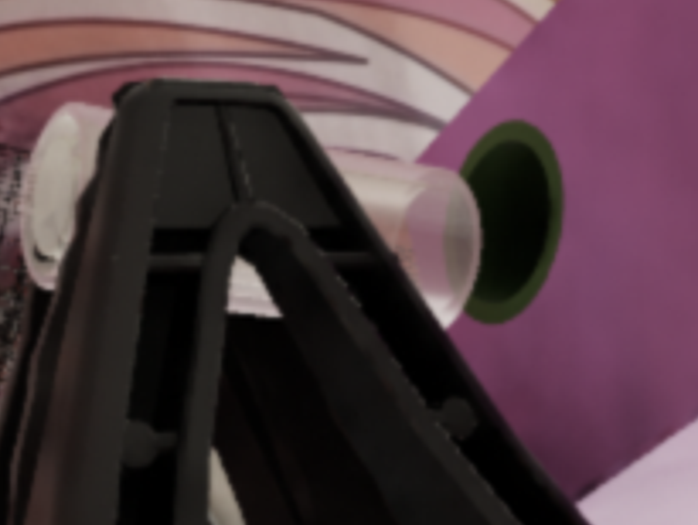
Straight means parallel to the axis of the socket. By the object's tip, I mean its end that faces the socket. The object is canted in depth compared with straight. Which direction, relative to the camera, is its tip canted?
Away from the camera

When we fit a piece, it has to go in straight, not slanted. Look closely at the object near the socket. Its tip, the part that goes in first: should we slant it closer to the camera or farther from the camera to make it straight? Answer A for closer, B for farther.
A

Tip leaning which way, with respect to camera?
Away from the camera.

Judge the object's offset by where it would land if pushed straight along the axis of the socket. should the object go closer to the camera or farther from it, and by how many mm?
farther from the camera, 8 mm

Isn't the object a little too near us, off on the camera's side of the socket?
Yes

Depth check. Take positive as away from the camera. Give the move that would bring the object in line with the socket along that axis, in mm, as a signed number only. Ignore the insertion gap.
+8

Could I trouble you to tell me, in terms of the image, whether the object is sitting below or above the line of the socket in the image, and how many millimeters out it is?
Below, 4 mm

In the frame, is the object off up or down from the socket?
down
